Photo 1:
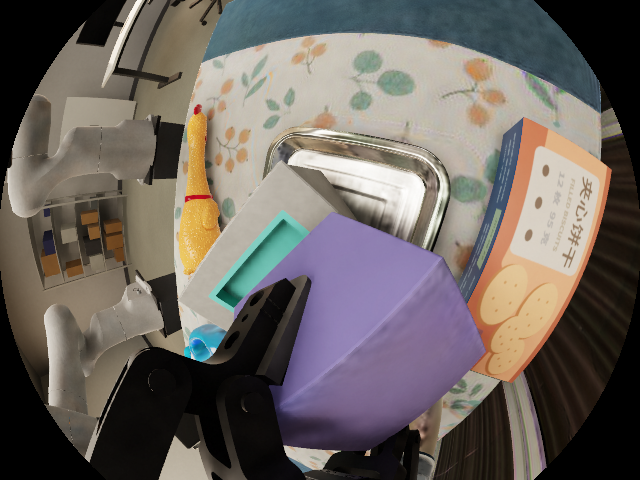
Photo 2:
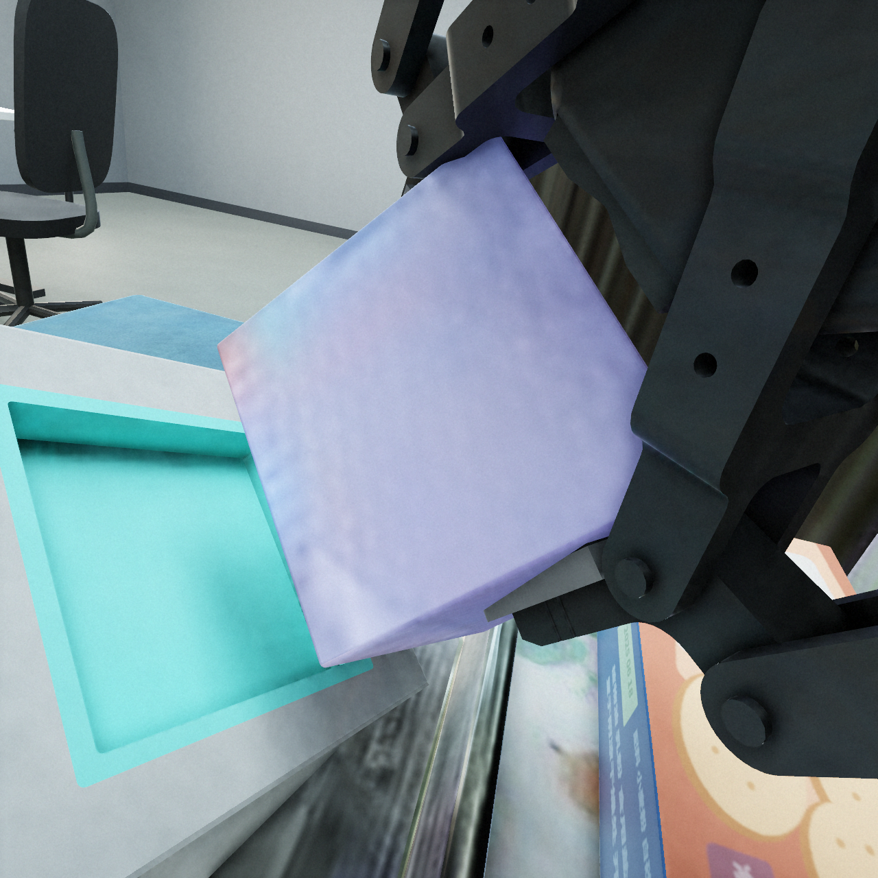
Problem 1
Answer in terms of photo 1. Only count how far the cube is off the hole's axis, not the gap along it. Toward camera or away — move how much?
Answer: 4.5 mm away from the camera.
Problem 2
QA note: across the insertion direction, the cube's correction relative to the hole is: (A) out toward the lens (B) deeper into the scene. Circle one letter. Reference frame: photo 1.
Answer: B
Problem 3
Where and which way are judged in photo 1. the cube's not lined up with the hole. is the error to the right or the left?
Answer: to the right
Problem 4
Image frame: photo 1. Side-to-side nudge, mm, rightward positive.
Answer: -19.9 mm
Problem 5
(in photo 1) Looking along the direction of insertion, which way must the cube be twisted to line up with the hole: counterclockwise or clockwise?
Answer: counterclockwise
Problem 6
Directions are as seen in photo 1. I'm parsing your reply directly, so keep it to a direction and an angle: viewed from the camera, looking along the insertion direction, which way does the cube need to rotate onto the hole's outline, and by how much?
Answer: counterclockwise 4°
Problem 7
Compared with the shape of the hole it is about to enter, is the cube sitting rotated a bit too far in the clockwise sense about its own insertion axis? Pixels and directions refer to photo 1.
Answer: Yes
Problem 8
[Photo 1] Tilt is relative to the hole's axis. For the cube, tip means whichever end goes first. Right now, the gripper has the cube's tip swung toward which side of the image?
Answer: Left
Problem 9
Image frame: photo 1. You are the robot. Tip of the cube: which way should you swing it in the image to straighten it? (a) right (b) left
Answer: a
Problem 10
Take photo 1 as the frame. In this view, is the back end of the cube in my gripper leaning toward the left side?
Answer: No
